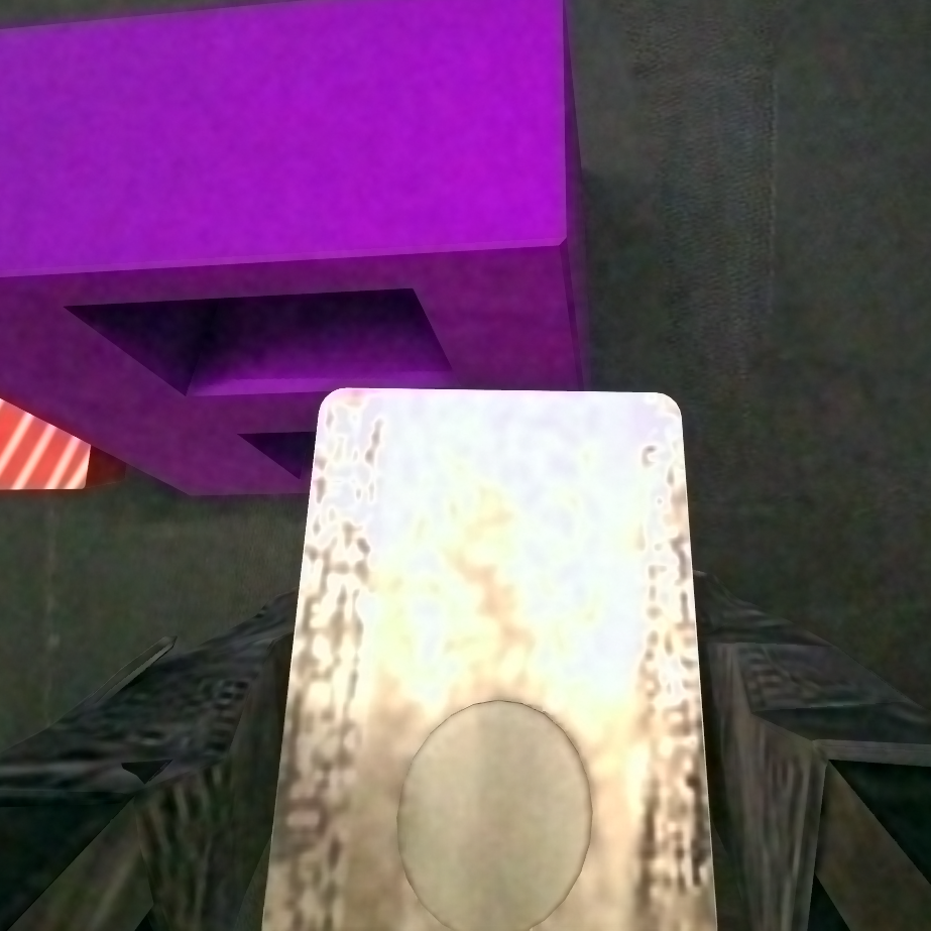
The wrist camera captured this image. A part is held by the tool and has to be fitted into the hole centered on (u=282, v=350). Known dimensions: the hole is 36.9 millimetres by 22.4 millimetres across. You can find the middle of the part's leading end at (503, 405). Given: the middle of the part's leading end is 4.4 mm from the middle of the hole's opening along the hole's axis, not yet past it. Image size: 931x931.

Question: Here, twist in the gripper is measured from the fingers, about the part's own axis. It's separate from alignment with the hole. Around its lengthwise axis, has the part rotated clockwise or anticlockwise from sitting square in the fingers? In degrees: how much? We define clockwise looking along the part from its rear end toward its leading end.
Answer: Clockwise, 1 degree
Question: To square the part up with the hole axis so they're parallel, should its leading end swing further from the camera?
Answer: Yes
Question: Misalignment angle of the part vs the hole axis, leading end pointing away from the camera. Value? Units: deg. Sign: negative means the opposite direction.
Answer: -15
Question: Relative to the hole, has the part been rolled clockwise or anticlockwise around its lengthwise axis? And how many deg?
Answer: Clockwise, 10 degrees
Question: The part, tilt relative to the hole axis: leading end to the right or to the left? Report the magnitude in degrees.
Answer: Left, 4 degrees
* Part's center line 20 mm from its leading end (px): (498, 594)
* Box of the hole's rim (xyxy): [62, 288, 460, 396]
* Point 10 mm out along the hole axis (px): (259, 434)
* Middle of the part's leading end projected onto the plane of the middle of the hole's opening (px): (504, 371)
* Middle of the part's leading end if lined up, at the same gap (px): (272, 385)
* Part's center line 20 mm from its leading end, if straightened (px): (494, 593)
